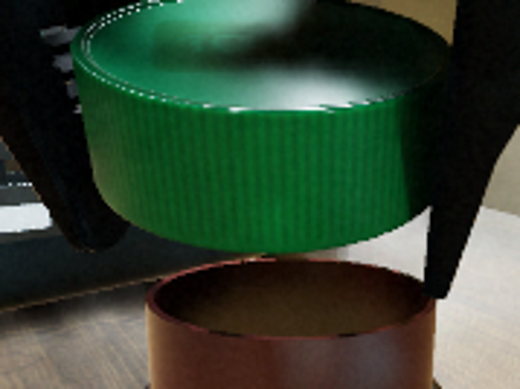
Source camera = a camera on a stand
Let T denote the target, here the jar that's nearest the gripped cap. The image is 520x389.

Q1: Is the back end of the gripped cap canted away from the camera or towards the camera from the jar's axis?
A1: Towards
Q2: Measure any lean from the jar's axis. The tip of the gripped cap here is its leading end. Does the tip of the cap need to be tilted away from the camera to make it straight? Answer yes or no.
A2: no
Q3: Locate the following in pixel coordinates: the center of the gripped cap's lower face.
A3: [276, 160]
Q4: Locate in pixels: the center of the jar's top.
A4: [296, 290]
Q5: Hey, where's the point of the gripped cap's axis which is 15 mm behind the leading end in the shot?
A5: [273, 88]
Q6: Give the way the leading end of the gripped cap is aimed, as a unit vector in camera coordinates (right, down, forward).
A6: [-0.08, 0.80, 0.60]
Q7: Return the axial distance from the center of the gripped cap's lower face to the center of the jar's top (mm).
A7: 26
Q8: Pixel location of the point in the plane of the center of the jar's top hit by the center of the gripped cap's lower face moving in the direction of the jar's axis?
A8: [277, 285]
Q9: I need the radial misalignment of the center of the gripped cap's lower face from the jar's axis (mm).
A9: 5
